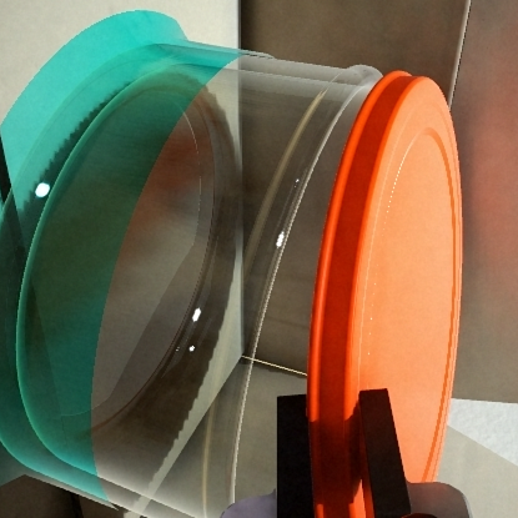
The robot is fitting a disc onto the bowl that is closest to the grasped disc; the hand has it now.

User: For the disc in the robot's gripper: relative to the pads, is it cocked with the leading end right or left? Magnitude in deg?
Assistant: 67 degrees left
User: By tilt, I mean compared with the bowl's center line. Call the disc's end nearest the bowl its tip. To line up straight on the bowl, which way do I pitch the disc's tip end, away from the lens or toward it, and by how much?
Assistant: Toward the lens, 9°
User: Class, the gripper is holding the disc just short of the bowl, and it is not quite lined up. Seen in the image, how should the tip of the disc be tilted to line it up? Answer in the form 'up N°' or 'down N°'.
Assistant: up 9°
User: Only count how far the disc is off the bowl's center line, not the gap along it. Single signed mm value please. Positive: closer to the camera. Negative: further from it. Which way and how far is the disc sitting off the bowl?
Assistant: -17.3
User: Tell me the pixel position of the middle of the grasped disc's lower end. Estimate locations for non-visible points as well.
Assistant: [395, 317]
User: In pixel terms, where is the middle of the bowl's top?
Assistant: [329, 308]
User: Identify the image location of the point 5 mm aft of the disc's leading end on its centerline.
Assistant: [410, 319]
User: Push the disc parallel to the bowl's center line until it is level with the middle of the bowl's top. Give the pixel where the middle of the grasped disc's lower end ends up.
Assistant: [340, 303]
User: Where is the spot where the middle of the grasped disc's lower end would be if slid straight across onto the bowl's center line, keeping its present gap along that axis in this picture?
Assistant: [388, 324]
